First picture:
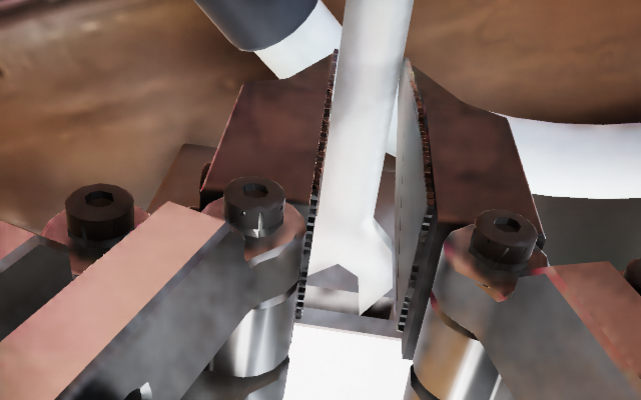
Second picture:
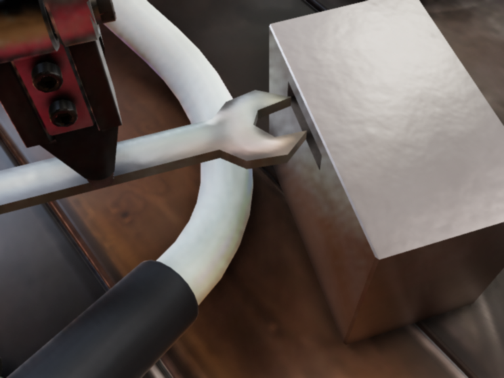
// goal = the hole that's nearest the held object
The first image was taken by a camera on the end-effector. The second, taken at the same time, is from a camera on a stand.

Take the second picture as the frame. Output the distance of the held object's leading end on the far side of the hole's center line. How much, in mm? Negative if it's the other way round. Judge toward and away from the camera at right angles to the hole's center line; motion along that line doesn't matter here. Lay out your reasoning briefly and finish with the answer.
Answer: The second picture: leading end at [299, 118], hole at [303, 124]
The first picture: leading end at [329, 306], hole at [331, 299]
Let g be the gap along the axis, d the offset away from the second picture's camera, and s the offset downward in the second picture
s ≈ -2.2 mm
In the second picture it looks 0.7 mm out along the axis: 0.97 g + 0.24 d = 0.7
In the first picture it looks -0.1 mm across the axis (right is positive): 0.56 d - 0.83 s = -0.1
Solving: g = 1.6 mm, d = -3.4 mm
Answer: -3.4
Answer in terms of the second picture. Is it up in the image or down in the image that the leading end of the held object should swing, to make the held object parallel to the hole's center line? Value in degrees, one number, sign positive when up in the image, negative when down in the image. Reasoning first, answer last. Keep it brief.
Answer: Leading end at [299, 118]
50 mm back along its center line: [128, 159]
If it were straight, that would be at [130, 162]
The difference has a component of 3.9 px up in the image
At about 3.61 px/mm, that's 3.9 / 3.61 = 1.1 mm
Its back end leans asin(1.1 / 50) = 1° that way, so its leading end points down in the image
Answer: +1
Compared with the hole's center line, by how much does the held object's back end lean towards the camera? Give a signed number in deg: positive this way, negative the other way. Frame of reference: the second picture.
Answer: +1
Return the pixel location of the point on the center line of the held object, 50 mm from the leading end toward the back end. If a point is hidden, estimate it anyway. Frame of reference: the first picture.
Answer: [364, 106]
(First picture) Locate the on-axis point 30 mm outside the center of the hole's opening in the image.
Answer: [348, 189]
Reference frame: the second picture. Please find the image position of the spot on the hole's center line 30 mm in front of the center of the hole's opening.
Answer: [205, 150]
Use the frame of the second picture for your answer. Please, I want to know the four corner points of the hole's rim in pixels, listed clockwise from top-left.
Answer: [288, 81], [321, 155], [319, 170], [287, 97]
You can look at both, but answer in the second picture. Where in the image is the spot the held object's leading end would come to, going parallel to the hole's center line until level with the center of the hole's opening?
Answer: [304, 116]
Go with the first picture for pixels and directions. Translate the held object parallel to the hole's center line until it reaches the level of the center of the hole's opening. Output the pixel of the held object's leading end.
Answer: [328, 311]
